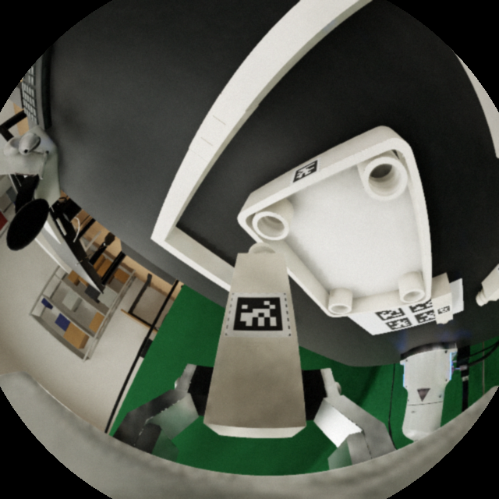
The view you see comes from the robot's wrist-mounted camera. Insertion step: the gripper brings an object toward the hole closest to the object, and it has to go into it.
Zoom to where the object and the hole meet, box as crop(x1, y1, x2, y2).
crop(190, 180, 340, 330)
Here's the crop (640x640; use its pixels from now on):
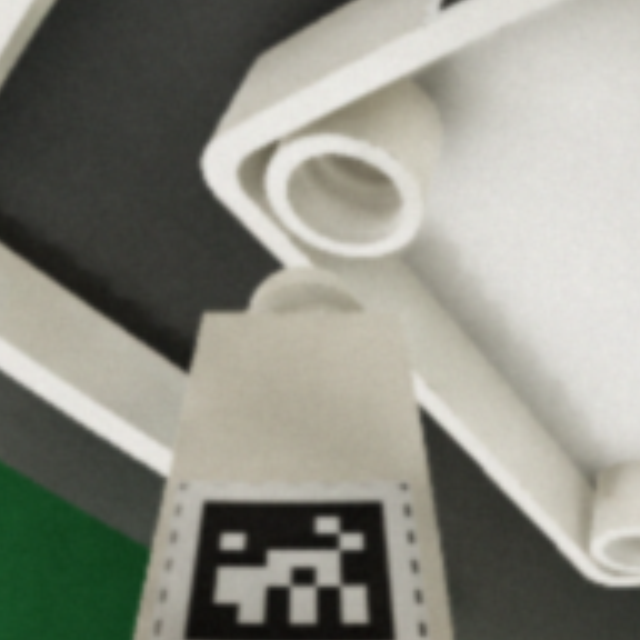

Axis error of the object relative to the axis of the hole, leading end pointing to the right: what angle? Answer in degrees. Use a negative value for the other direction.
-9

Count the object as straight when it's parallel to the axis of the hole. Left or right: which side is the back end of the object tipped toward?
Right

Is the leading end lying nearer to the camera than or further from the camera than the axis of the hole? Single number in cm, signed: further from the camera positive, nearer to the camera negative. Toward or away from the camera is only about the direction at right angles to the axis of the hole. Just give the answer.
0.55

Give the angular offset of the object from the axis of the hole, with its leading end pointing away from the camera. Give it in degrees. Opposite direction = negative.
24

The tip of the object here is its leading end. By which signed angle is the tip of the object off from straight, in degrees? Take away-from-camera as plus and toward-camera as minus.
+24°
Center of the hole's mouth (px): (344, 201)
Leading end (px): (304, 311)
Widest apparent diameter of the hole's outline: 120 px
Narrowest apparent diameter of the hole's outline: 85 px
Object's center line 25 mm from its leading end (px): (302, 389)
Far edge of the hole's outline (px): (330, 239)
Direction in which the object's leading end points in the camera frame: [0.06, -0.48, 0.87]
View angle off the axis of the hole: 45 degrees
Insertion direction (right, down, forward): [0.31, -0.74, 0.60]
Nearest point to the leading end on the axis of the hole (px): (310, 294)
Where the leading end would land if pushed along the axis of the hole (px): (337, 218)
